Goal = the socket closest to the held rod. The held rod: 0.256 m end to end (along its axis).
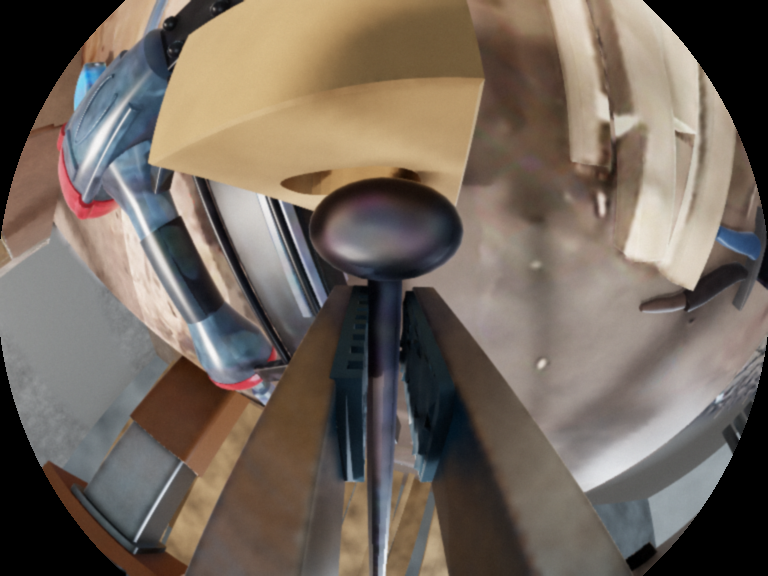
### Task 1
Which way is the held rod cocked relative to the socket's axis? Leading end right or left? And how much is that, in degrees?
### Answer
1 degree right

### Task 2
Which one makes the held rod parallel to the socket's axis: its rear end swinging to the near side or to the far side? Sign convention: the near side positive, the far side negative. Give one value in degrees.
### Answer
0

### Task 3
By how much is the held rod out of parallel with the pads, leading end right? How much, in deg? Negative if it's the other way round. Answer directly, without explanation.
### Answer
0

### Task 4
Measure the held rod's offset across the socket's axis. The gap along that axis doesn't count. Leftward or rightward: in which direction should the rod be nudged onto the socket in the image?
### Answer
Leftward

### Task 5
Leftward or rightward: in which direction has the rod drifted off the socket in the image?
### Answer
Rightward

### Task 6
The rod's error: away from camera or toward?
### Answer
Toward the camera.

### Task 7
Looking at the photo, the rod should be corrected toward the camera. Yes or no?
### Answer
No
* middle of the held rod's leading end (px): (386, 181)
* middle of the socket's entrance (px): (349, 182)
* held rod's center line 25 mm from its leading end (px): (383, 276)
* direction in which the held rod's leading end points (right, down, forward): [0.03, -0.99, -0.12]
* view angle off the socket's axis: 74 degrees
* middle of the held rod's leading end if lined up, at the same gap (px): (349, 187)
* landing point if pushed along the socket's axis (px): (386, 176)
